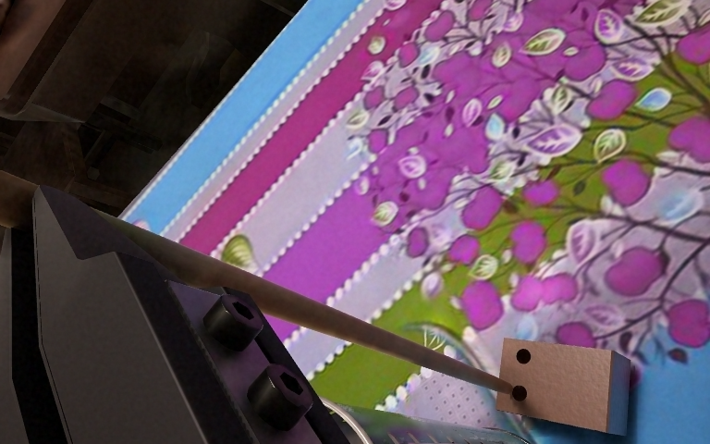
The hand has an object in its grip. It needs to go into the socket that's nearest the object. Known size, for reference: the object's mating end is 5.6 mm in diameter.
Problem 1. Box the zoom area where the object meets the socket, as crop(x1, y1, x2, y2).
crop(450, 340, 550, 440)
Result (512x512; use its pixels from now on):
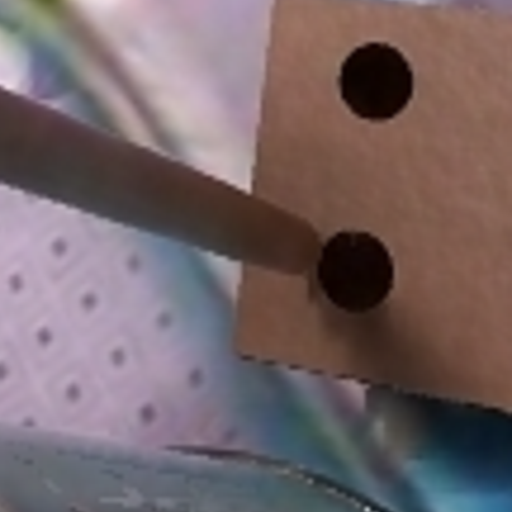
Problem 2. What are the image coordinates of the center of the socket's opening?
(355, 270)
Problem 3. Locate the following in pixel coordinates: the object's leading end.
(303, 250)
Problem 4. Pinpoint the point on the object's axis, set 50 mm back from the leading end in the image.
(77, 164)
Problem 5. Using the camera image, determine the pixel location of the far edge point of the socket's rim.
(317, 261)
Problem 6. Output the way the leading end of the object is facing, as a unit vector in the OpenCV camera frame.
[0.54, 0.35, 0.77]
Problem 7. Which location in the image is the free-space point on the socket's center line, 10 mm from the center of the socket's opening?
(307, 258)
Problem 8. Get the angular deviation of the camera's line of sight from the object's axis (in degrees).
19.2 degrees
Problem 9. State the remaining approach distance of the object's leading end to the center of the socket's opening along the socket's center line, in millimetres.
3.6 mm
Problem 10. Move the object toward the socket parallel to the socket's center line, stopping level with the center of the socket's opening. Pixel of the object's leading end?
(320, 254)
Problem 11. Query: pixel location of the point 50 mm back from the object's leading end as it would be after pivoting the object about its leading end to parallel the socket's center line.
(24, 180)
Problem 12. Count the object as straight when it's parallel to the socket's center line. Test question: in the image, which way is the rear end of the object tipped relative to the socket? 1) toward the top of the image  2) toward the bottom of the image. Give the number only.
1
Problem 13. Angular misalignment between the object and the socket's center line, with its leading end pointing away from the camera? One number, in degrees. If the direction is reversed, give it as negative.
4.3
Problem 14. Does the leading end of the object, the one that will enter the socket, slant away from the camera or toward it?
away
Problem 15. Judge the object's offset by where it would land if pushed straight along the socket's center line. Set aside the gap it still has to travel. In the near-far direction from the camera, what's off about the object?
It's too far from the camera.
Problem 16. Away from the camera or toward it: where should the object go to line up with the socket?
Toward it
